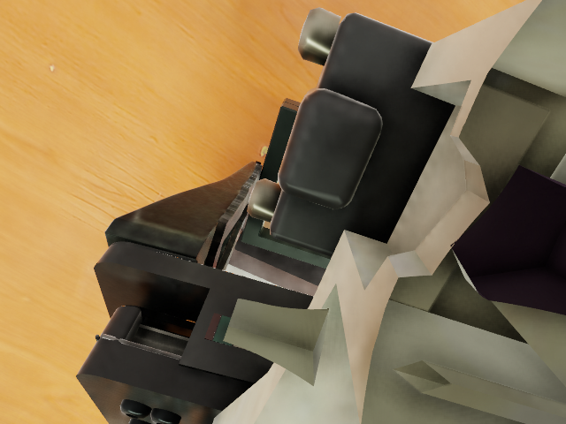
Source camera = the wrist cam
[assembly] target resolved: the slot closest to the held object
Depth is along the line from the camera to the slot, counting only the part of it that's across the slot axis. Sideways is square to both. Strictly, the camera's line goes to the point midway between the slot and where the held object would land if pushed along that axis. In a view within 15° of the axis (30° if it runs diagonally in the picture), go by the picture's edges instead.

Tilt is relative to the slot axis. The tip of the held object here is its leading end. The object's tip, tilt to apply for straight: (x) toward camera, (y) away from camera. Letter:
y
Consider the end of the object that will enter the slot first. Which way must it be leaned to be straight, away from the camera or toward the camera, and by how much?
Away from the camera, 5°
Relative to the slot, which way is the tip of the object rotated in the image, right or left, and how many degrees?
Right, 12 degrees
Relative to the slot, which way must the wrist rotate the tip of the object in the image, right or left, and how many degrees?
Left, 12 degrees
